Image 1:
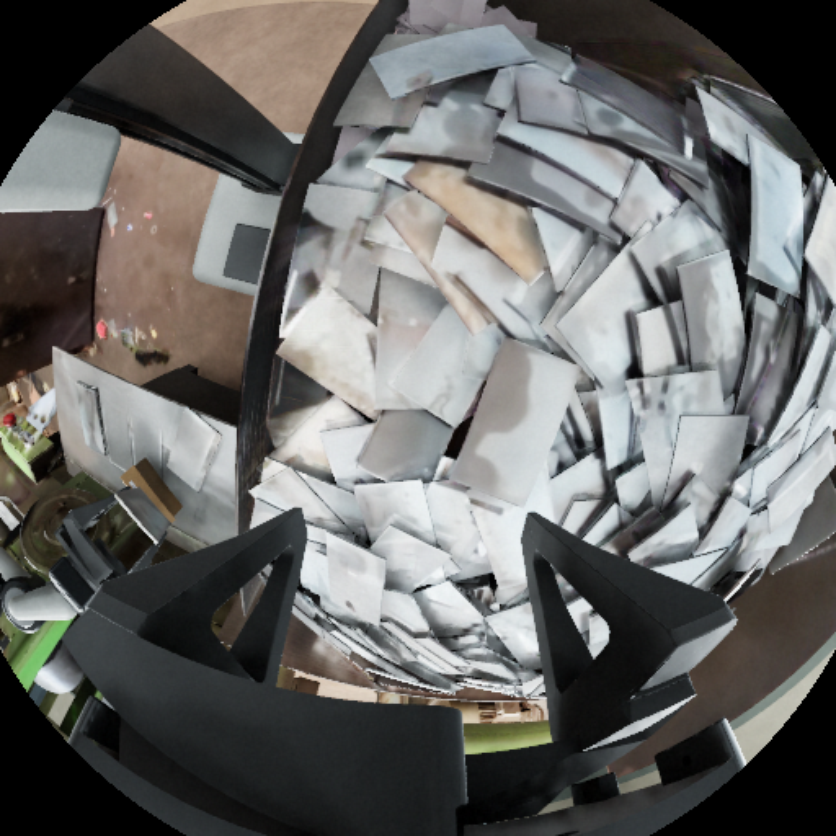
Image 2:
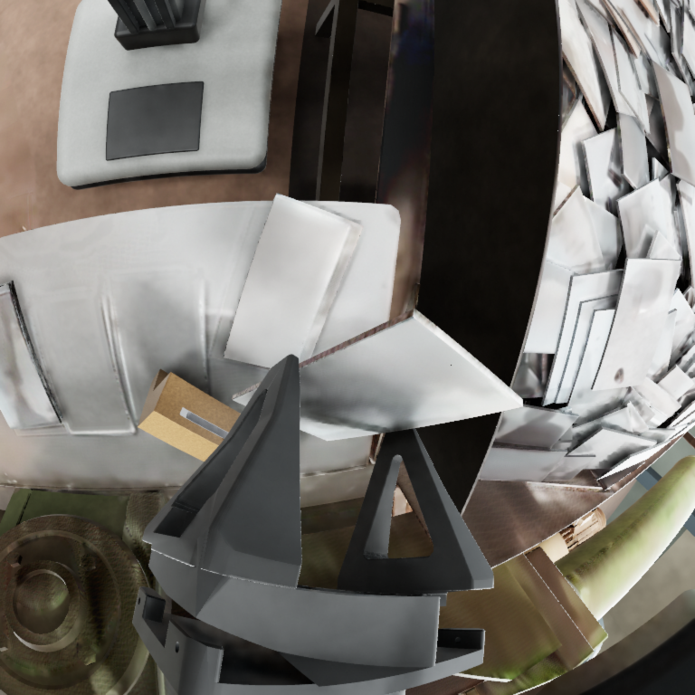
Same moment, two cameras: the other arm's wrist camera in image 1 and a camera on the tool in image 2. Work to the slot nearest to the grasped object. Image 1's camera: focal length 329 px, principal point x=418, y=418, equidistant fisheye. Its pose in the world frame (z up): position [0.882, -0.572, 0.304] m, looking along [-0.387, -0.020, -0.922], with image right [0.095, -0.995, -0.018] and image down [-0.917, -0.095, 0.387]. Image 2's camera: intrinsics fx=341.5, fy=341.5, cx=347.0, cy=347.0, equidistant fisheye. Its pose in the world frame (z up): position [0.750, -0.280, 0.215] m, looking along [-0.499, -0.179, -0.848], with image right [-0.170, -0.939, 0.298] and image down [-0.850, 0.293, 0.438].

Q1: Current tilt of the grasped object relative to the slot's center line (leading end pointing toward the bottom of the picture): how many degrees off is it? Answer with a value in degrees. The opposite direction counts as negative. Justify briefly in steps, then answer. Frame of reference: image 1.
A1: Leading end at x=154, y=505
50 mm back along its center line: x=147, y=510
If it were straight, that would be at x=157, y=506
The difference has a component of 5.8 px toward the bottom of the picture
At about 0.9 px/mm, that's 5.8 / 0.9 = 6.4 mm
Its back end leans asin(6.4 / 50) = 7° that way, so its leading end points toward the top of the picture
So: -7
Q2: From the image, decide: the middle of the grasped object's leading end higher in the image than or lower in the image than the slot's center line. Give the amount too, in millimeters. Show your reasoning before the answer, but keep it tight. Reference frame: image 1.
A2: Leading end at x=154, y=505, slot at x=146, y=502
Gap along the axis ≈ 36.1 mm
Pushed straight in, it lands at x=152, y=505
Its miss has a component of 1.4 px toward the bottom of the picture
Scale that way ≈ 0.75 px/mm
Offset = 1.4 / 0.75 = 1.9 mm
So: 1.9 mm lower
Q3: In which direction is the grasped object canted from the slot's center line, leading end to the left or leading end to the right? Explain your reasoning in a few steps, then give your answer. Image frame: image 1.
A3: Leading end at x=154, y=505
50 mm back along its center line: x=147, y=510
If it were straight, that would be at x=157, y=506
The difference has a component of 10.0 px to the left
At about 0.83 px/mm, that's 10.0 / 0.83 = 12.0 mm
Its back end leans asin(12.0 / 50) = 14° that way, so its leading end points to the right
So: Right
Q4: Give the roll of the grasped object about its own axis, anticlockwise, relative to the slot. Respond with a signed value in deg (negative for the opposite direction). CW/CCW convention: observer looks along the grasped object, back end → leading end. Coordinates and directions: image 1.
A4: 3
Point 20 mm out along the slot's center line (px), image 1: x=146, y=502
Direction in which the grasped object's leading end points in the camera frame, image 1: [-0.58, 0.14, 0.80]
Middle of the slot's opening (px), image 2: x=232, y=438
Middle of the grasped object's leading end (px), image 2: x=283, y=419
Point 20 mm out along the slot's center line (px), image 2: x=251, y=429
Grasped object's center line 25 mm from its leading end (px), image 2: x=308, y=413
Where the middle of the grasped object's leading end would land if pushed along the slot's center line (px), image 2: x=246, y=437
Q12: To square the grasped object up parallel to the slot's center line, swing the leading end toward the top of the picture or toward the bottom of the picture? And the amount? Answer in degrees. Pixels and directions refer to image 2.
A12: 6° down
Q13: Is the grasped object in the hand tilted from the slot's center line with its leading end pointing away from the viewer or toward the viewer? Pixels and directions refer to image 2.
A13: Away
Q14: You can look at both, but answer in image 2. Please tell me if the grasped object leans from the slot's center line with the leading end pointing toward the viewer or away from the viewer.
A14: Away
